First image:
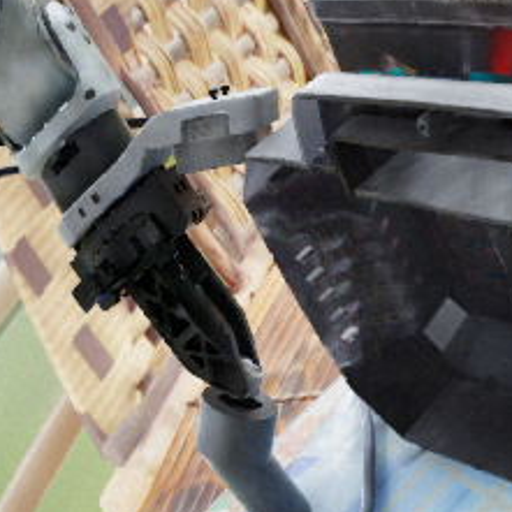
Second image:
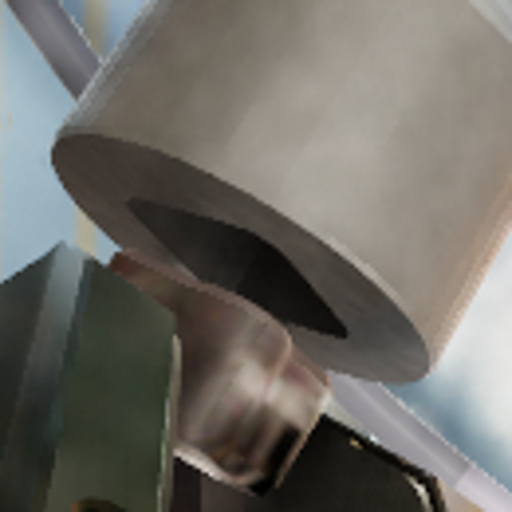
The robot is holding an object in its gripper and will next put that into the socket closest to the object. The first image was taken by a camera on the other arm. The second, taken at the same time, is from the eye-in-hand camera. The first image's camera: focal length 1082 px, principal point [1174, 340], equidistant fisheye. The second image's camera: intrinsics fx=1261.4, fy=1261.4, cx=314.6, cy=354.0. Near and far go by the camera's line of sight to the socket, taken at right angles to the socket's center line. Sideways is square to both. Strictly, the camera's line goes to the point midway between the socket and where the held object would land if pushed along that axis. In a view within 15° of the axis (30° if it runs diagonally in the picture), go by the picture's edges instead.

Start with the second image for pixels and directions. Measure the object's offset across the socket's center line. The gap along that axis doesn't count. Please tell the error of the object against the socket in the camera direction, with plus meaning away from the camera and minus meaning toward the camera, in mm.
-2.4 mm
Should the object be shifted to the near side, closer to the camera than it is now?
No
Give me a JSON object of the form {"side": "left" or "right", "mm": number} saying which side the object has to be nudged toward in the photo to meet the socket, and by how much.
{"side": "left", "mm": 1.5}
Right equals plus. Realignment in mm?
-1.5 mm
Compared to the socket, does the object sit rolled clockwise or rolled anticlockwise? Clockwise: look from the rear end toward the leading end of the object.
clockwise
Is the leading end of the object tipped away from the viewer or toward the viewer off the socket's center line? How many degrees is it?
4° toward
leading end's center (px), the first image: [236, 389]
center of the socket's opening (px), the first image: [240, 401]
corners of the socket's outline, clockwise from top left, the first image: [213, 395], [240, 389], [266, 406], [239, 413]
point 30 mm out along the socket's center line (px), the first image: [250, 339]
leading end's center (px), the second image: [230, 315]
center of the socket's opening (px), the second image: [238, 269]
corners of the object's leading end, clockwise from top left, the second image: [104, 233], [269, 306], [349, 394], [198, 323]
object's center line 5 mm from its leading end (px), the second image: [200, 363]
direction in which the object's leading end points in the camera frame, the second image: [0.51, -0.84, 0.19]
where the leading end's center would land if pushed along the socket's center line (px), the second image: [256, 272]
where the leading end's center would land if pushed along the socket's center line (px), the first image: [235, 399]
